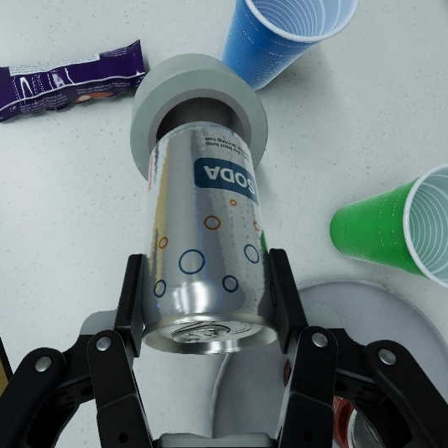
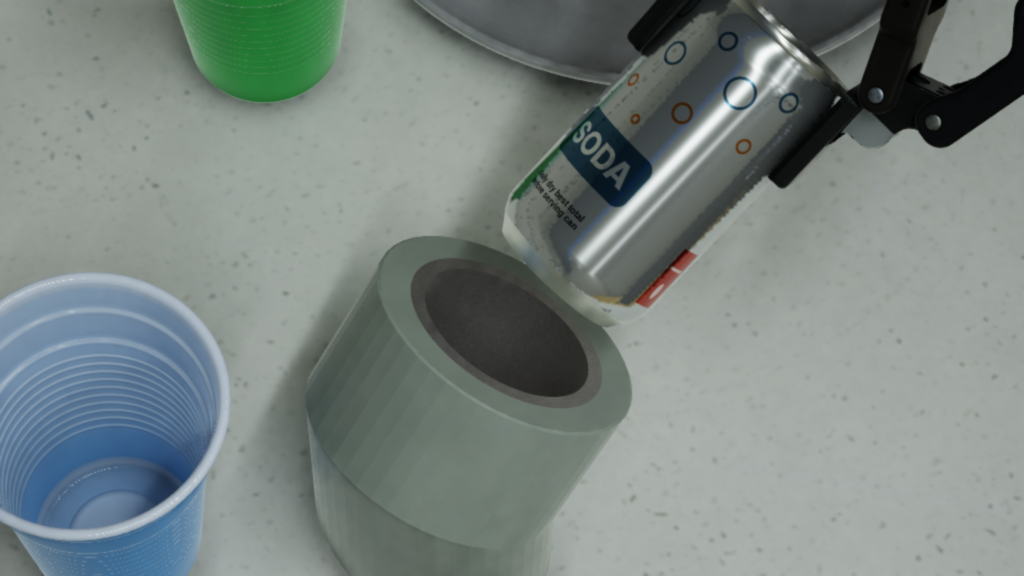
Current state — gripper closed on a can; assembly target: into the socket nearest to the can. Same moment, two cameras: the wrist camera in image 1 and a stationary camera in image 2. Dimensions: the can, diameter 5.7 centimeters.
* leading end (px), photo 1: [199, 151]
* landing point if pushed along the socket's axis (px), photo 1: [192, 132]
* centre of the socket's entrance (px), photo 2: [507, 331]
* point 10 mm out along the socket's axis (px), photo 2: [522, 309]
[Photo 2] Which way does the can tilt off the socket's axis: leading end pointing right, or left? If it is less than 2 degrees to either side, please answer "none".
left
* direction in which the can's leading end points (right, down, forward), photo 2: [-0.67, 0.72, 0.17]
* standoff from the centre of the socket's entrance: 30.3 mm
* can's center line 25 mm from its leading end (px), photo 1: [201, 185]
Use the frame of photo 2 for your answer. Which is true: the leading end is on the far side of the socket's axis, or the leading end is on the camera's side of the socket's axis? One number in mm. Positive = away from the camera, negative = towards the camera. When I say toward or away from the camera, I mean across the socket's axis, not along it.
-8.1
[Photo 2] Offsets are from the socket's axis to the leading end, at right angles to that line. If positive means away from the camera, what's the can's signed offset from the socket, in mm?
-8.1 mm
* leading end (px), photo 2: [555, 278]
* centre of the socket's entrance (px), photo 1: [200, 142]
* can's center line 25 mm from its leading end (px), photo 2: [609, 220]
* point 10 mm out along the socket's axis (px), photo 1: [202, 148]
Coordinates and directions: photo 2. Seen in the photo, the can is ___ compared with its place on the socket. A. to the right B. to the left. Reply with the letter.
A
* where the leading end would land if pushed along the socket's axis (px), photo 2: [508, 347]
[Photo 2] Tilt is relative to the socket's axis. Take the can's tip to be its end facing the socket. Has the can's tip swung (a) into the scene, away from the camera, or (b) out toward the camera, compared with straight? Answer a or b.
b
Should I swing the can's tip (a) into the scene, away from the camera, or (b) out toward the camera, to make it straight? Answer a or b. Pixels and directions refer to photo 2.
a
